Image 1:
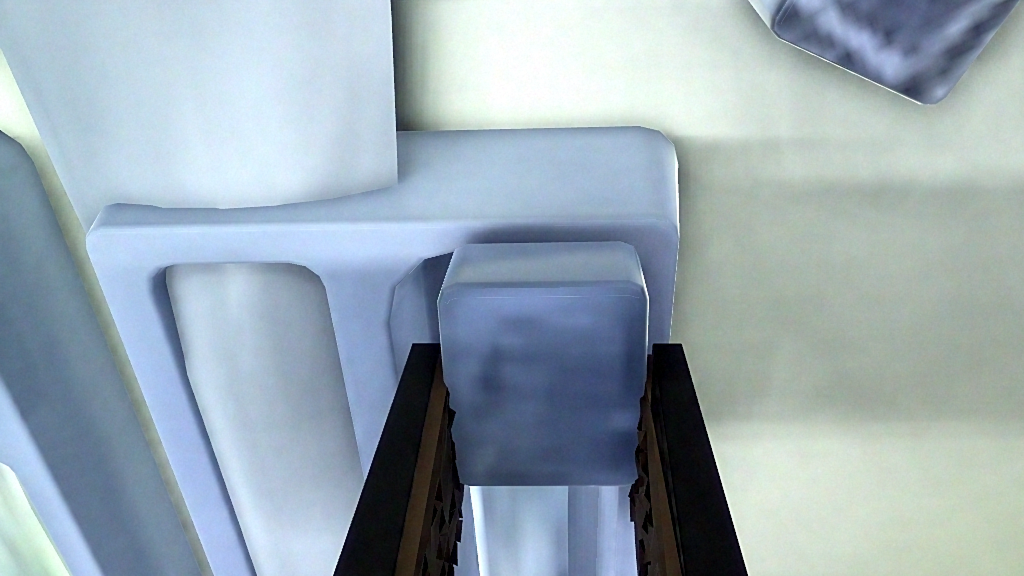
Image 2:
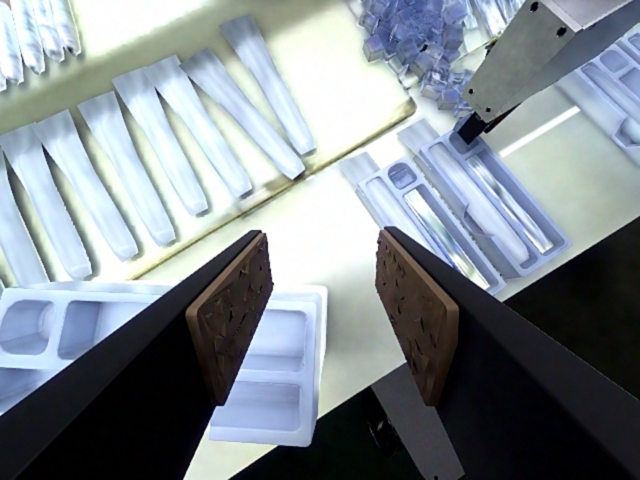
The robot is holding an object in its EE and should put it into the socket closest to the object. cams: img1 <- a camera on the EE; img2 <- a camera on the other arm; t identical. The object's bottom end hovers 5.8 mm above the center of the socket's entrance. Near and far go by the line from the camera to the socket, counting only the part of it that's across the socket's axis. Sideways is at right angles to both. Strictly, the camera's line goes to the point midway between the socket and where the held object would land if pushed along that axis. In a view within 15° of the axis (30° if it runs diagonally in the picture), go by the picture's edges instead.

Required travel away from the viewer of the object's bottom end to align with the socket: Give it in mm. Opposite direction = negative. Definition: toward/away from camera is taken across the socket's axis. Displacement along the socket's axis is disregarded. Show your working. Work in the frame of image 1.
Image 1: leading end at [546, 336], socket at [505, 360]
Image 2: leading end at [466, 132], socket at [464, 141]
Let g be the gap along the axis, d the offset away from image 1's camera, and s the offset to the right in image 1
s ≈ 6.4 mm
In image 1 it looks -4.0 mm out along the axis: 0.64 g + 0.77 d - 0.03 s = -4.0
In image 2 it looks 10.4 mm out along the axis: 0.71 g - 0.2 d + 0.68 s = 10.4
Solving: g = 5.8 mm, d = -9.7 mm
Final answer: +9.7
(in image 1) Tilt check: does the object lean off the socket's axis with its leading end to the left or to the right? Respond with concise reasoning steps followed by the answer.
Leading end at [546, 336]
10 mm back along its center line: [545, 367]
If it were straight, that would be at [546, 378]
The difference has a component of 1.9 px to the left
At about 6.97 px/mm, that's 1.9 / 6.97 = 0.3 mm
Its rear end leans asin(0.3 / 10) = 2° that way, so its leading end points to the right
Final answer: Right
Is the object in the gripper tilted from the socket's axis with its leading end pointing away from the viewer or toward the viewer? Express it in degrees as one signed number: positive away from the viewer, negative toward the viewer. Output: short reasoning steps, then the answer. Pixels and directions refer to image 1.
If it were straight, the object would be seen about 38° from end-on
It's seen about 27° from end-on
Its rear end leans 38 - 27 = 11° toward the viewer, so its leading end points away from the viewer
Final answer: +11
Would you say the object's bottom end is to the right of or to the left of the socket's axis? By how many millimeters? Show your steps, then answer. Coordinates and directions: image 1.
Leading end at [546, 336], socket at [505, 360]
Gap along the axis ≈ 5.8 mm
Pushed straight in, it lands at [546, 313]
Its miss has a component of 39.2 px to the right
Scale that way ≈ 6.12 px/mm
Offset = 39.2 / 6.12 = 6.4 mm
Final answer: Right, 6.4 mm
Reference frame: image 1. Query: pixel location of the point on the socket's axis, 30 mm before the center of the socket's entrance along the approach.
[497, 500]
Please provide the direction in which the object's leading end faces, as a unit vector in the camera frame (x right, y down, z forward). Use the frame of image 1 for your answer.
[0.05, -0.39, 0.92]
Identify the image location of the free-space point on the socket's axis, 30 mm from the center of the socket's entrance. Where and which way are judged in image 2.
[477, 127]
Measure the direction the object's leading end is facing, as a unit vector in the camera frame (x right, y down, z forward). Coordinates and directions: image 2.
[0.16, 0.33, 0.93]
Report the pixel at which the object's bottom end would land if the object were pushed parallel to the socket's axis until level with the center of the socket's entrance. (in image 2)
[463, 134]
